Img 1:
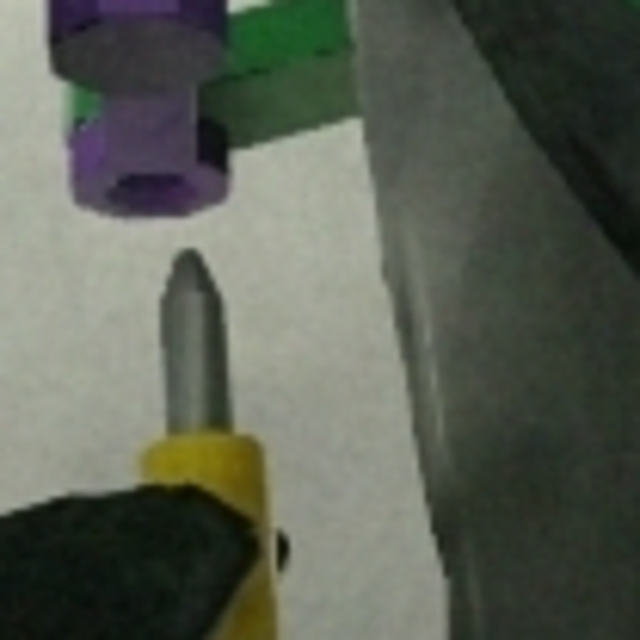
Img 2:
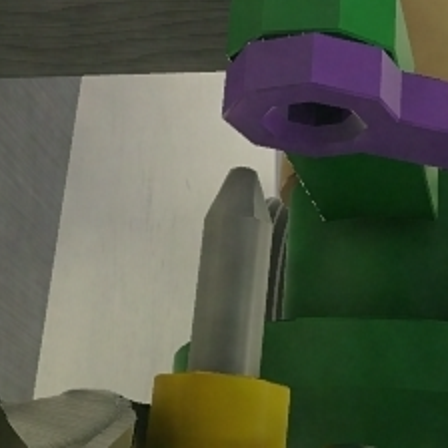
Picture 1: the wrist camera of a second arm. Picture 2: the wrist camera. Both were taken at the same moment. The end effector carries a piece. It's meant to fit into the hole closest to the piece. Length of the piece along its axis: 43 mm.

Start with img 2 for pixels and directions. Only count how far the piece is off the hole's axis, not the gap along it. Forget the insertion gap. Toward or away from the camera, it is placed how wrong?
Too far away from the camera

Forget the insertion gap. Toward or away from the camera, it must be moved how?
Toward the camera

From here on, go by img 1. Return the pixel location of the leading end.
(187, 251)

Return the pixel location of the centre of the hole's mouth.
(150, 190)

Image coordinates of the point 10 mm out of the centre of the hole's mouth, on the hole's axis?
(153, 277)

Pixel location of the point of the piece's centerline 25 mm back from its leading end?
(204, 477)

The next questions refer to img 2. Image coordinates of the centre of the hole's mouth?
(313, 123)

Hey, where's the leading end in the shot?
(243, 169)

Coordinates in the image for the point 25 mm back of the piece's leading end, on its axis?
(218, 416)

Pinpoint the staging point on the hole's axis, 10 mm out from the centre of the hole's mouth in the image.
(307, 214)

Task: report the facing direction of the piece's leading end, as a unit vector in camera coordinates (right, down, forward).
[0.08, -0.91, 0.42]

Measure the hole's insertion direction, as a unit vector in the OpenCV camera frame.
[0.06, -0.90, 0.44]

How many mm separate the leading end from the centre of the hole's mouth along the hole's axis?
5.0 mm

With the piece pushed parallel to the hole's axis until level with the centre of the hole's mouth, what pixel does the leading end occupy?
(247, 125)

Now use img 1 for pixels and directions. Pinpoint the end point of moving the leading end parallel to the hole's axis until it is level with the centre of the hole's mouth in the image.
(186, 209)

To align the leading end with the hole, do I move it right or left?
left

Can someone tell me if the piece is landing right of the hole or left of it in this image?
It's landing right of it.
